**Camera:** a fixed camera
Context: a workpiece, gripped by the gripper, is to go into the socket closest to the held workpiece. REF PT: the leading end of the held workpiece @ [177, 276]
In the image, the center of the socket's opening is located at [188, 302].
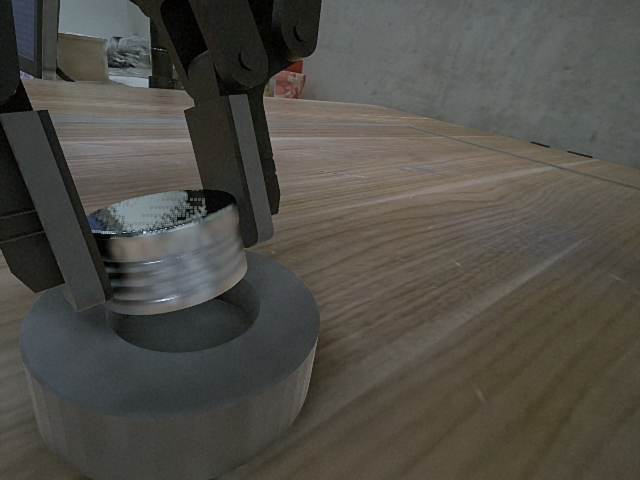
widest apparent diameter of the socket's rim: 155 px
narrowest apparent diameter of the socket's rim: 86 px
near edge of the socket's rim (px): [189, 352]
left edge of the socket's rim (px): [106, 306]
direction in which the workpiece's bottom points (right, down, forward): [0.08, 0.93, 0.36]
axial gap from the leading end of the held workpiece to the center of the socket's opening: 6 mm
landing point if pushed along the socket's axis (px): [177, 296]
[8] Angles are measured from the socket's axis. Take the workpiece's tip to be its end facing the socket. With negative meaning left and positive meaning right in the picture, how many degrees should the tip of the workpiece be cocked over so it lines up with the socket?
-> -11.7°
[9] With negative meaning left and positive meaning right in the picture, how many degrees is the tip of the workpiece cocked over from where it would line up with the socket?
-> 11.7°
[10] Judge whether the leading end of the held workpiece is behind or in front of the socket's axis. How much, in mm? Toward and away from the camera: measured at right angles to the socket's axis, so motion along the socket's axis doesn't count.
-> behind, 3 mm
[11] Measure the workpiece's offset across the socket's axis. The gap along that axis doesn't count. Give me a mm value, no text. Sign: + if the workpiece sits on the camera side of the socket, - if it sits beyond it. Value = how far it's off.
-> -3
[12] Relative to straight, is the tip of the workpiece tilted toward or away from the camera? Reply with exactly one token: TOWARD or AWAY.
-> TOWARD
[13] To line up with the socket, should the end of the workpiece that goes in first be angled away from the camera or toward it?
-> away
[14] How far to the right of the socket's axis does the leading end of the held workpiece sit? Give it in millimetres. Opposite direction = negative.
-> -2
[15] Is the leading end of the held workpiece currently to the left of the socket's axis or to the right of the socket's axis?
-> left
